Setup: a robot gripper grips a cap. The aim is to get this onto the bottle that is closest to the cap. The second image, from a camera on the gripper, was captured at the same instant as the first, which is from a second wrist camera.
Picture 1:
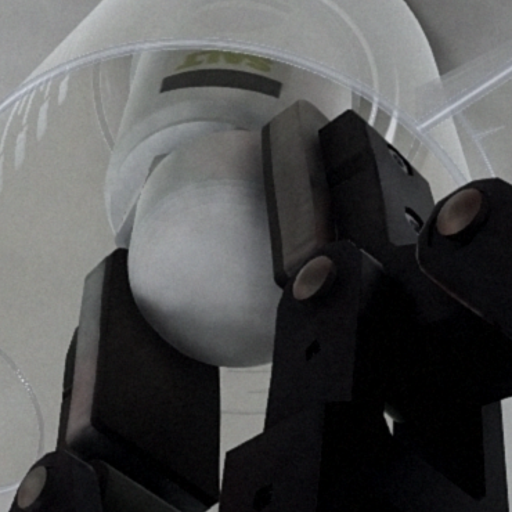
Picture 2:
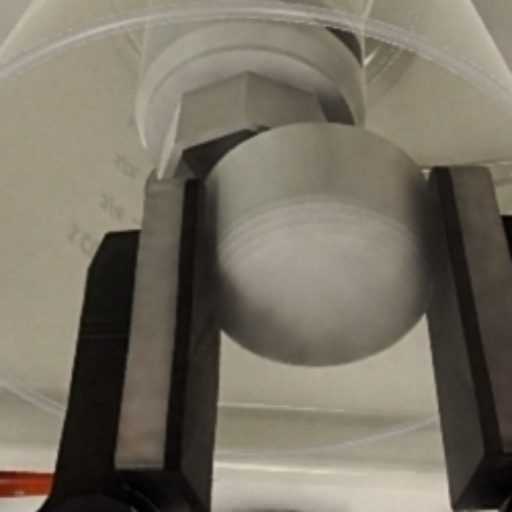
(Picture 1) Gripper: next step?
Tilt the cap's rear end 2° right and 2° away from the camera, pivoting on its leading end. Move the cap 5.7 mm left and 7.4 mm away from the camera. Then slide it straight on.

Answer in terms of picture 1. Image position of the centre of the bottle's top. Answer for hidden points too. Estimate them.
(201, 251)

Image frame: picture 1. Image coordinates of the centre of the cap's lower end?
(245, 234)

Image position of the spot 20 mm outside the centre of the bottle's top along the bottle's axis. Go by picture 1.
(182, 322)

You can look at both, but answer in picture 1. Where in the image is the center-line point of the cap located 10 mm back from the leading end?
(235, 266)

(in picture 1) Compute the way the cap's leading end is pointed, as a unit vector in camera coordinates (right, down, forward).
[0.11, -0.41, 0.90]

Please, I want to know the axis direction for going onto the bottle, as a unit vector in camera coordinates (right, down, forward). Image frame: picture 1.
[0.08, -0.46, 0.89]

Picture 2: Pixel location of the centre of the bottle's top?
(248, 195)

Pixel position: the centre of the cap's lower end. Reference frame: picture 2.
(315, 220)

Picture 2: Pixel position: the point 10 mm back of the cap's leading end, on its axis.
(318, 273)

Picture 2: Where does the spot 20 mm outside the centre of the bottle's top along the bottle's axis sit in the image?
(243, 306)

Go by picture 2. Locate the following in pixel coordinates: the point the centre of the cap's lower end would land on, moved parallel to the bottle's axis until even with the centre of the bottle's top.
(314, 195)

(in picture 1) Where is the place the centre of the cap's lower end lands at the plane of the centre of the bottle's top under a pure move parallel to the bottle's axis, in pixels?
(248, 218)

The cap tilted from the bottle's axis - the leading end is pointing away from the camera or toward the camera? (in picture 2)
Away

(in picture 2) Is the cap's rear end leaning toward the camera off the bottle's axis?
Yes
